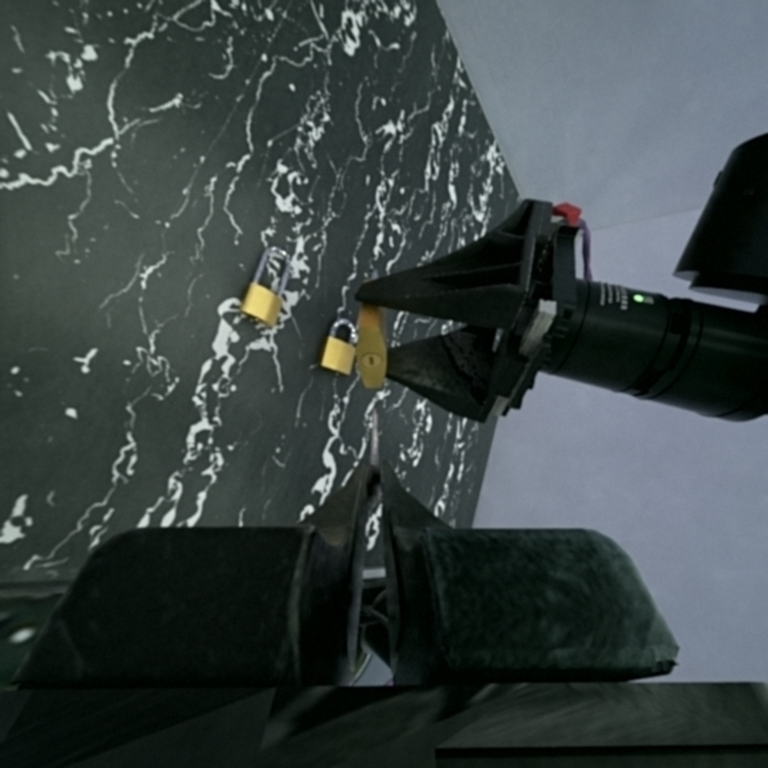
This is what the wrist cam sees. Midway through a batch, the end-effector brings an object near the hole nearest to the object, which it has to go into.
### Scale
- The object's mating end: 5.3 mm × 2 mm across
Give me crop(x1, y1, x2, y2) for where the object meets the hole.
crop(310, 330, 470, 490)
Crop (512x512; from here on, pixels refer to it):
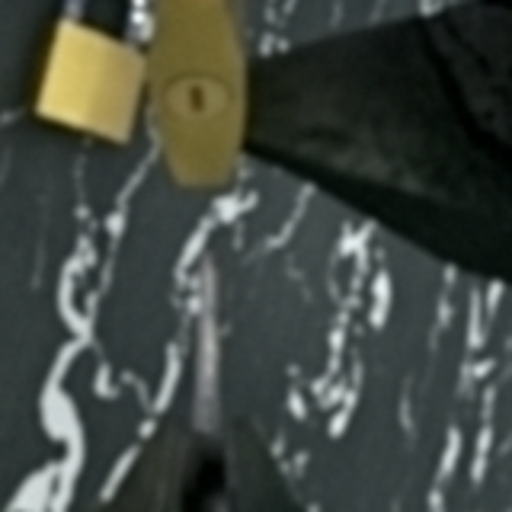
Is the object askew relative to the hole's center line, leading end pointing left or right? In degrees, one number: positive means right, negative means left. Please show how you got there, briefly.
Leading end at [209, 252]
30 mm back along its center line: [205, 468]
If it were straight, that would be at [203, 450]
The difference has a component of 3.2 px right
At about 7.59 px/mm, that's 3.2 / 7.59 = 0.4 mm
Its rear end leans asin(0.4 / 30) = 1° that way, so its leading end points left
Answer: -1
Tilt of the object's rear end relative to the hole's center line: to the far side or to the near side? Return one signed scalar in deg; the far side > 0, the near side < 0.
22
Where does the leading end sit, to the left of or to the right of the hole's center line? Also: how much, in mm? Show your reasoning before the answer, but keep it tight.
Leading end at [209, 252], hole at [196, 98]
Gap along the axis ≈ 32.3 mm
Pushed straight in, it lands at [213, 89]
Its miss has a component of 16.3 px right
Scale that way ≈ 6.04 px/mm
Offset = 16.3 / 6.04 = 2.7 mm
Answer: Right, 2.7 mm
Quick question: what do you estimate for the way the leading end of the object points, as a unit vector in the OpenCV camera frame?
[0.01, -0.96, 0.28]
